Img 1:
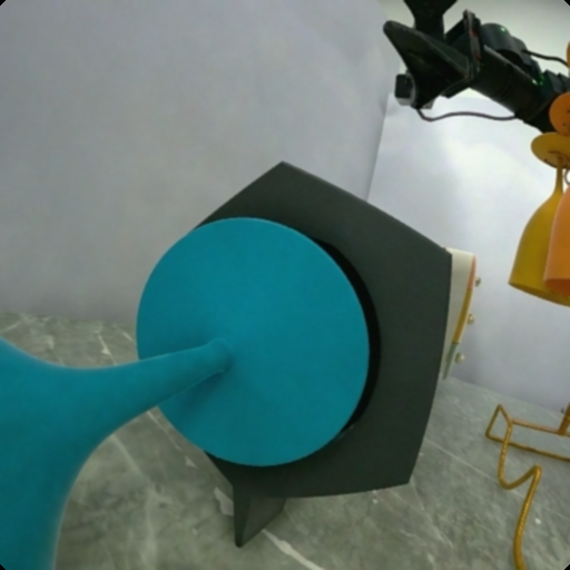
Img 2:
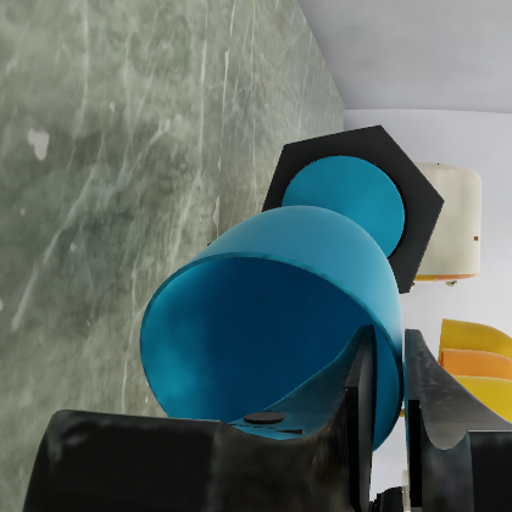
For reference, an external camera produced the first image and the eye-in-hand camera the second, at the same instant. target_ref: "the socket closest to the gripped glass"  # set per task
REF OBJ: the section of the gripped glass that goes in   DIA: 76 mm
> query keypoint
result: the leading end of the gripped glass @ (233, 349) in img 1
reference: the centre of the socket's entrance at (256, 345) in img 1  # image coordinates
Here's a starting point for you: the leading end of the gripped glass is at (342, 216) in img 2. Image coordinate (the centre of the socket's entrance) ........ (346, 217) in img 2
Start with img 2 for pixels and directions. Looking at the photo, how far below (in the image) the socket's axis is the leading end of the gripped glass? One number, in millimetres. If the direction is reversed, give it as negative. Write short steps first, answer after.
Leading end at (342, 216), socket at (346, 217)
Gap along the axis ≈ 10.3 mm
Pushed straight in, it lands at (344, 216)
Its miss has a component of 1.1 px toward the top of the picture
Scale that way ≈ 1.57 px/mm
Offset = 1.1 / 1.57 = 0.7 mm
=> -0.7
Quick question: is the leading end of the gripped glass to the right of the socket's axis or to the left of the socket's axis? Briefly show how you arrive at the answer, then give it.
Leading end at (342, 216), socket at (346, 217)
Gap along the axis ≈ 10.3 mm
Pushed straight in, it lands at (344, 216)
Its miss has a component of 1.6 px to the left
Scale that way ≈ 1.56 px/mm
Offset = 1.6 / 1.56 = 1.0 mm
=> Left
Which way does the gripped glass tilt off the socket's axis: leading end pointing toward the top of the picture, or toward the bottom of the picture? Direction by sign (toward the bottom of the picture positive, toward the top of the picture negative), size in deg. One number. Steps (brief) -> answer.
Leading end at (342, 216)
50 mm back along its center line: (327, 244)
If it were straight, that would be at (327, 218)
The difference has a component of 26.2 px toward the bottom of the picture
At about 1.95 px/mm, that's 26.2 / 1.95 = 13.4 mm
Its back end leans asin(13.4 / 50) = 16° that way, so its leading end points toward the top of the picture
=> -16
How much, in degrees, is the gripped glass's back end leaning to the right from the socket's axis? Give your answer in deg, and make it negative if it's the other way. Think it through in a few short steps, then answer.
Leading end at (342, 216)
50 mm back along its center line: (327, 244)
If it were straight, that would be at (327, 218)
The difference has a component of 0.8 px to the left
At about 1.93 px/mm, that's 0.8 / 1.93 = 0.4 mm
Its back end leans asin(0.4 / 50) = 0° that way
=> 0
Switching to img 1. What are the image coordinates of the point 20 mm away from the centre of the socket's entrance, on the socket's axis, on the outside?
(211, 350)
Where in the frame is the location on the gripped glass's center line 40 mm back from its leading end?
(130, 390)
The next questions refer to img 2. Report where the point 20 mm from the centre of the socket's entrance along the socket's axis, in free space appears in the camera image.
(341, 218)
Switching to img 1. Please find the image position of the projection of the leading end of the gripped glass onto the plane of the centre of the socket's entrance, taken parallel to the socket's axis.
(254, 347)
